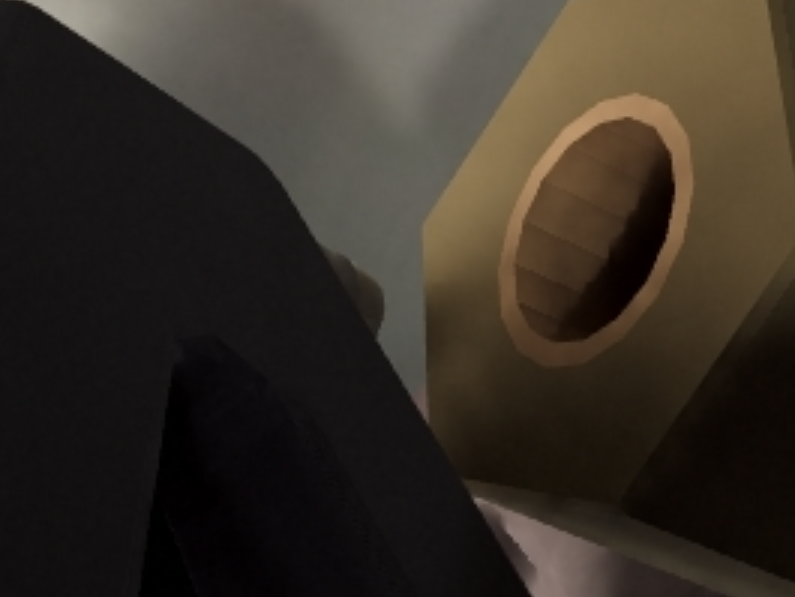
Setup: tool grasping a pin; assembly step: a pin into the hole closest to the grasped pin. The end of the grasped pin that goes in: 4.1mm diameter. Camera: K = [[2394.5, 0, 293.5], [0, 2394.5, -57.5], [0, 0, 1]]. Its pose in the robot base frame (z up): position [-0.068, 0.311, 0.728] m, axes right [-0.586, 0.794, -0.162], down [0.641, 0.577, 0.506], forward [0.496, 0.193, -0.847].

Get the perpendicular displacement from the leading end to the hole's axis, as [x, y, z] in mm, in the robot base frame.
[-11.0, 0.7, 2.4]
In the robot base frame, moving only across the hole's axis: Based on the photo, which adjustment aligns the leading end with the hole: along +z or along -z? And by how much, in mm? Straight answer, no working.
+z, 2.4 mm
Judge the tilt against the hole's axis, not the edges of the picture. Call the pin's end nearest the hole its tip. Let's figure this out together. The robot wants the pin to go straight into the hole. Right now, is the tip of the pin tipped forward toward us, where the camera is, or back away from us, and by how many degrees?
Back away from us, 17 degrees.
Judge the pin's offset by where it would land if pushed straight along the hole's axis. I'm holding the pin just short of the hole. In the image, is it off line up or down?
down
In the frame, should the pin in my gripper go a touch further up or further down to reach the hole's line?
up
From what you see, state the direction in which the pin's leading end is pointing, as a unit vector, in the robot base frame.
[0.19, 0.86, -0.48]
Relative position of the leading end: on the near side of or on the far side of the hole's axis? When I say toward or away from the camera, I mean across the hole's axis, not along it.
Far side
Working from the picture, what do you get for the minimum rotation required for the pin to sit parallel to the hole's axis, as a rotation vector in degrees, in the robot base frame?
[12, 3, 11]
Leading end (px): (349, 314)
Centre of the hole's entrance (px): (591, 228)
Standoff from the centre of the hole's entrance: 2.9 mm
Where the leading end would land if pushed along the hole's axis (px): (406, 338)
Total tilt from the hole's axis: 17 degrees
